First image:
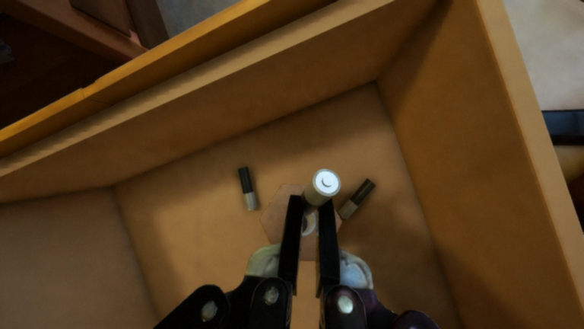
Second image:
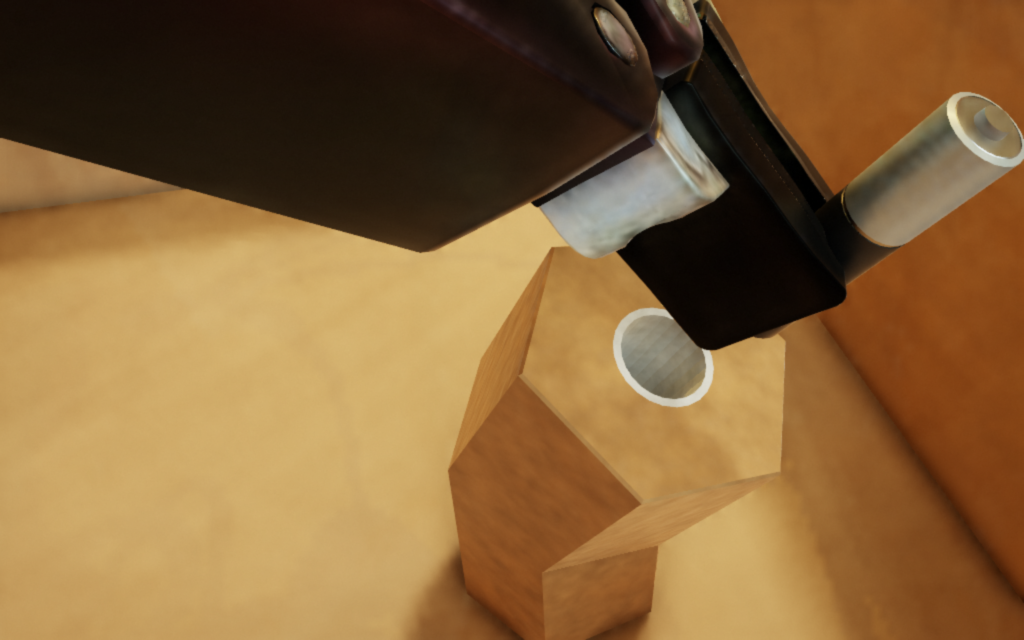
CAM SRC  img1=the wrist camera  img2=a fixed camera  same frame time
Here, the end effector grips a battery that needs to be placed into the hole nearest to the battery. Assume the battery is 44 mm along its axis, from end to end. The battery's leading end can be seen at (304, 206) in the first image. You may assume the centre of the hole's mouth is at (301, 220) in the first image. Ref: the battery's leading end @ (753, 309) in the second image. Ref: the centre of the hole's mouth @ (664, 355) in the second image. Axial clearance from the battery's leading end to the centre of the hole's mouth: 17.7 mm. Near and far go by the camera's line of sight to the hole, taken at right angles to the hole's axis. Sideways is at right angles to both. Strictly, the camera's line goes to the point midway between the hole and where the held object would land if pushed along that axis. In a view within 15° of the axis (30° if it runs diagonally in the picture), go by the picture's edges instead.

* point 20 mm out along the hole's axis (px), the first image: (307, 216)
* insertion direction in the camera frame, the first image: [-0.11, 0.35, 0.93]
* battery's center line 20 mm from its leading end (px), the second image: (844, 238)
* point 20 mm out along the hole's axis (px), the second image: (727, 293)
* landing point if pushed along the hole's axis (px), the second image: (694, 361)
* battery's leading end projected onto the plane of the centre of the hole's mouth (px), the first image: (299, 211)
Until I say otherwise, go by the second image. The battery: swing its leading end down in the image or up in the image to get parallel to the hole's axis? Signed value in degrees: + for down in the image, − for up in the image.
3
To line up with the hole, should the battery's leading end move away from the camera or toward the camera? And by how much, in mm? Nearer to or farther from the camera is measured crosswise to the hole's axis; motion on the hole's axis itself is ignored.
toward, 4 mm
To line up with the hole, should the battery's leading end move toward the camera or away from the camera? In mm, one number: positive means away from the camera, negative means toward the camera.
-4
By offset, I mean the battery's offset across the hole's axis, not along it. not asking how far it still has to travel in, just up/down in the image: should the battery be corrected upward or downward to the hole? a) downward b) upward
b
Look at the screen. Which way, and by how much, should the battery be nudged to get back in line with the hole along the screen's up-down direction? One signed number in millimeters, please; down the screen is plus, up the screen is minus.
-4 mm
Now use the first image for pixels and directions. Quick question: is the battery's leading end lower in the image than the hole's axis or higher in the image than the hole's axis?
higher
